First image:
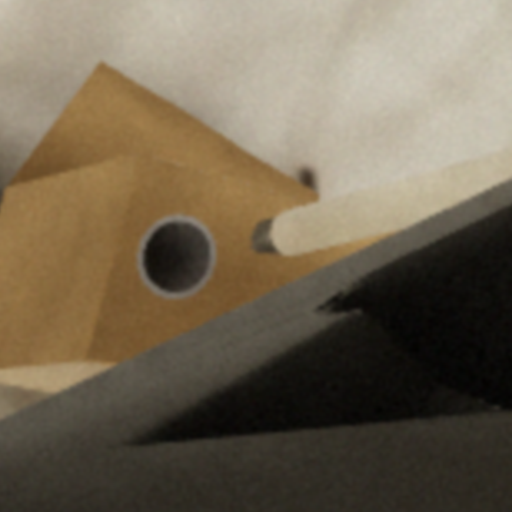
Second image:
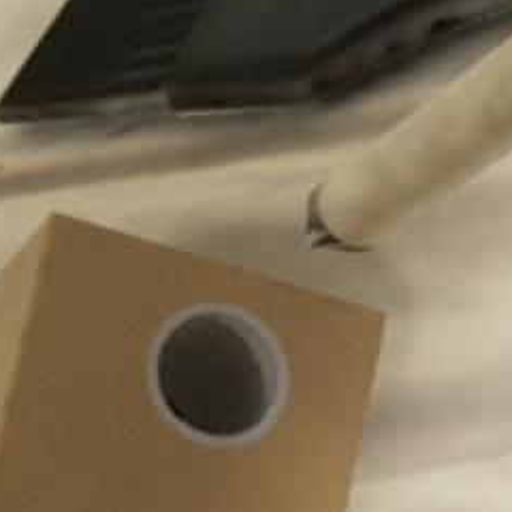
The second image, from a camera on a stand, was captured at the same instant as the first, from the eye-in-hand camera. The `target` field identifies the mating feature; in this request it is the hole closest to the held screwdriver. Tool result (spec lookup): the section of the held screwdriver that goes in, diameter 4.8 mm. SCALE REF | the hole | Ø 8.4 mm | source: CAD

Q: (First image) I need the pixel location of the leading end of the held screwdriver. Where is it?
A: x=255, y=242

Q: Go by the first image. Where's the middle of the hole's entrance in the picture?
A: x=177, y=256

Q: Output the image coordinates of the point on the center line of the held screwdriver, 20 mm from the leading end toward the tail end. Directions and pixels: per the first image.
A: x=362, y=214

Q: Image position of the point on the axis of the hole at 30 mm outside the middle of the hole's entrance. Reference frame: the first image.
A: x=320, y=231

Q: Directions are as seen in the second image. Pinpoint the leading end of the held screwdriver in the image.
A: x=315, y=238

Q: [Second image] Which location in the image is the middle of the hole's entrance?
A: x=218, y=374

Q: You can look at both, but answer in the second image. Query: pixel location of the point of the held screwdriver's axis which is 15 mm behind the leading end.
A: x=410, y=169

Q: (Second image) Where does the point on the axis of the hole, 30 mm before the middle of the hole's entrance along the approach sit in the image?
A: x=362, y=262

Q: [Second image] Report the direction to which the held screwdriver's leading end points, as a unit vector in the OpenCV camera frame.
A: [-0.21, 0.28, 0.94]

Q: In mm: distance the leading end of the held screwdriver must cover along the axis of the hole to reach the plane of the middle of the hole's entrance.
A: 22.7 mm

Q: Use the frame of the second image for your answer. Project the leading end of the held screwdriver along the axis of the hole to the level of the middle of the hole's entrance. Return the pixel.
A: x=211, y=325

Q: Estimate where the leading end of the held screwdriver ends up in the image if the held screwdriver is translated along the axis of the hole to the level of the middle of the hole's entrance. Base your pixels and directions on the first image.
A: x=150, y=260

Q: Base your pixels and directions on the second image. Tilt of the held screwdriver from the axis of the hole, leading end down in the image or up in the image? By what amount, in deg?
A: 0 deg

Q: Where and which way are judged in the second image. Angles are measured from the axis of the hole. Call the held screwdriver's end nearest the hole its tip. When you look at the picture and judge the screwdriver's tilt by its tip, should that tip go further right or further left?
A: The tip should go further right.

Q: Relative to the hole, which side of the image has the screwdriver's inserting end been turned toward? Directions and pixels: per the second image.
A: Left

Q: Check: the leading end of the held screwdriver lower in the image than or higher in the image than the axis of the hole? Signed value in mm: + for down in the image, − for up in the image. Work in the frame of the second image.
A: -3.4

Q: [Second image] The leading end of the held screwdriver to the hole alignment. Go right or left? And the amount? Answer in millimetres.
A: 0.3 mm right

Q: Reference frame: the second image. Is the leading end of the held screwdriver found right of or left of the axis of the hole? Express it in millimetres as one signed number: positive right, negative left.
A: -0.3
